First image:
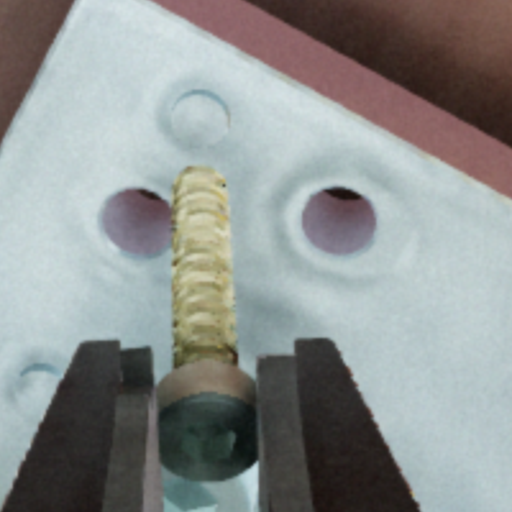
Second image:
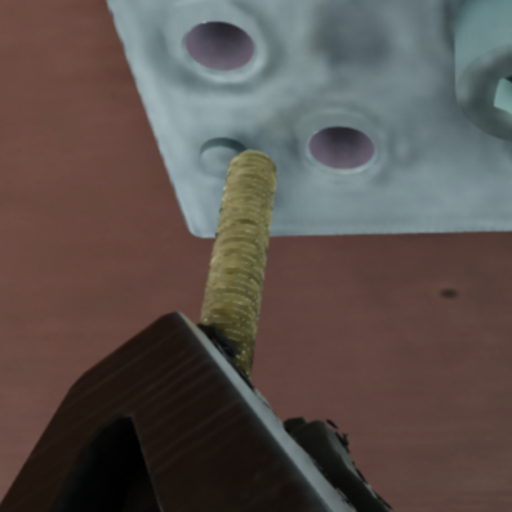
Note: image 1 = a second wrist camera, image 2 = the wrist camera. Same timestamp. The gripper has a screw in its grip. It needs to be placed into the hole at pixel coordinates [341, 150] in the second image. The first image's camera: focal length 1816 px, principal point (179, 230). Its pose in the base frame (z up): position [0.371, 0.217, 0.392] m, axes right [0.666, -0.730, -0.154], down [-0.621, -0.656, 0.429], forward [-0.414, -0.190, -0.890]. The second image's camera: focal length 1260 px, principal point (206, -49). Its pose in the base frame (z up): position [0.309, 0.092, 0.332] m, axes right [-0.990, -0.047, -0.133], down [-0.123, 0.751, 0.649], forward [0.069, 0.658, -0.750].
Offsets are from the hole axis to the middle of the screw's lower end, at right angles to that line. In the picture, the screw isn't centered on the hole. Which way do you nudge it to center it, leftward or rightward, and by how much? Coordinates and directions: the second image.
Rightward, 8.5 mm
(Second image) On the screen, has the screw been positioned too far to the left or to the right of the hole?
It has been positioned too far to the left.
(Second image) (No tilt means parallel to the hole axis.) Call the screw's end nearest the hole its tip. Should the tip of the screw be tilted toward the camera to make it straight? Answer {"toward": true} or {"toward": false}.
{"toward": true}
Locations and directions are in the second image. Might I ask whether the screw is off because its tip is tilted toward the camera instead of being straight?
No
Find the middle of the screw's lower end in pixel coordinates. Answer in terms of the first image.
(199, 181)
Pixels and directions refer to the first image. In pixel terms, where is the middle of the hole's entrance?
(137, 223)
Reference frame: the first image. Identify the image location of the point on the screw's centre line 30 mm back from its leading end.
(207, 403)
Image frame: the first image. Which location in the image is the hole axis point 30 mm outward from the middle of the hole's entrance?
(67, 395)
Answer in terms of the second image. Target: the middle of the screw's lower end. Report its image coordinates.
(253, 164)
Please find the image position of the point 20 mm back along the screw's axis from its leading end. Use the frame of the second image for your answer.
(229, 311)
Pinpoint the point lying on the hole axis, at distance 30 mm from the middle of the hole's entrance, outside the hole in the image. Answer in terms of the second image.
(322, 430)
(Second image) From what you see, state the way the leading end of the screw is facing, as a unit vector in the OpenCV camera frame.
[0.13, -0.48, 0.87]
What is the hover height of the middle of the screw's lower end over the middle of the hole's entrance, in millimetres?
3.5 mm
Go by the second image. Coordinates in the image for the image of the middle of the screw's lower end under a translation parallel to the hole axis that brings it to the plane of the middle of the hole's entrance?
(256, 136)
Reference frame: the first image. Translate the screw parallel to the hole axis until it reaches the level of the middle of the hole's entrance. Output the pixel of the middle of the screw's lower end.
(205, 165)
